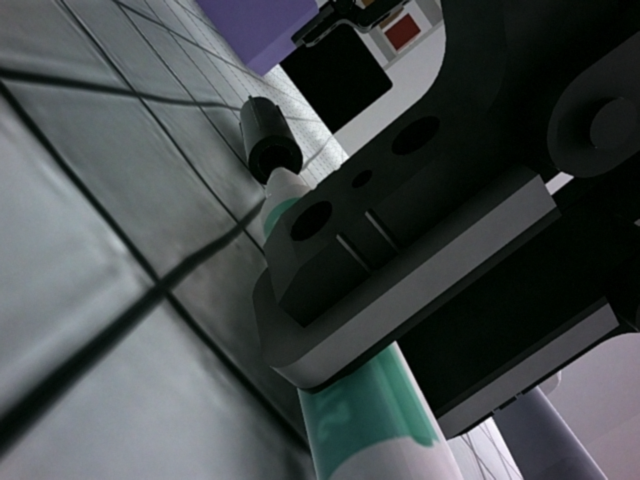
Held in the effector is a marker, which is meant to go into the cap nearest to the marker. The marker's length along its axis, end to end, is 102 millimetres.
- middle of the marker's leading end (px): (278, 171)
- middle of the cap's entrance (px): (276, 162)
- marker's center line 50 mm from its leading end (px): (313, 268)
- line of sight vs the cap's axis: 25°
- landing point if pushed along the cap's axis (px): (274, 160)
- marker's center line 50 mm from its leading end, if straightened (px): (317, 280)

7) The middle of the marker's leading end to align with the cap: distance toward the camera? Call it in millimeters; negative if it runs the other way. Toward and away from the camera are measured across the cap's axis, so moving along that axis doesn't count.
-1

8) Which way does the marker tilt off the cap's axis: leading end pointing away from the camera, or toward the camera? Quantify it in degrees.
away, 3°
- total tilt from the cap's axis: 3°
